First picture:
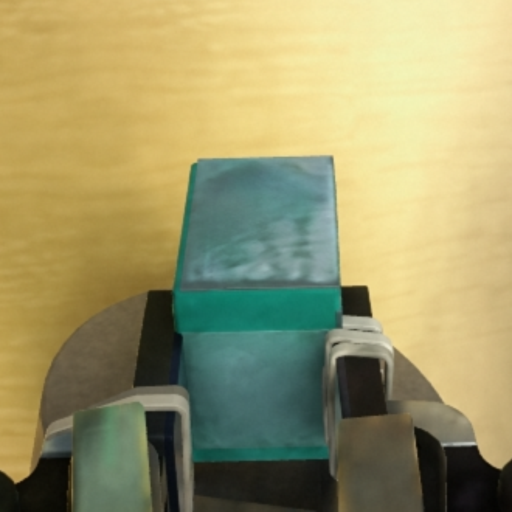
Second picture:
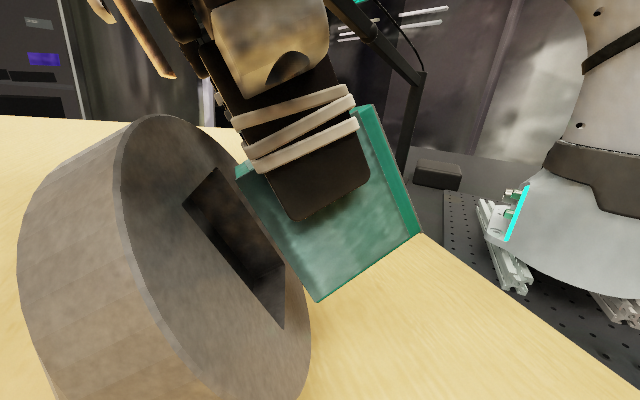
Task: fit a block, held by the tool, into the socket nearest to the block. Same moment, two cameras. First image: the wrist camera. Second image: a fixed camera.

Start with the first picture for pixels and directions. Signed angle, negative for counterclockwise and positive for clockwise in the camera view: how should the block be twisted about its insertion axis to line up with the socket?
-2°
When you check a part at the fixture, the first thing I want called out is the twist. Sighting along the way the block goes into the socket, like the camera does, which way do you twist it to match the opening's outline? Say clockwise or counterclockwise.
counterclockwise
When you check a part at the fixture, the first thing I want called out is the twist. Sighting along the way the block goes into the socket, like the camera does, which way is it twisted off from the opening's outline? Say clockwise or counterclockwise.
clockwise
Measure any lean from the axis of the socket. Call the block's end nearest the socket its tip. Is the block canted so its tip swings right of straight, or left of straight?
Right
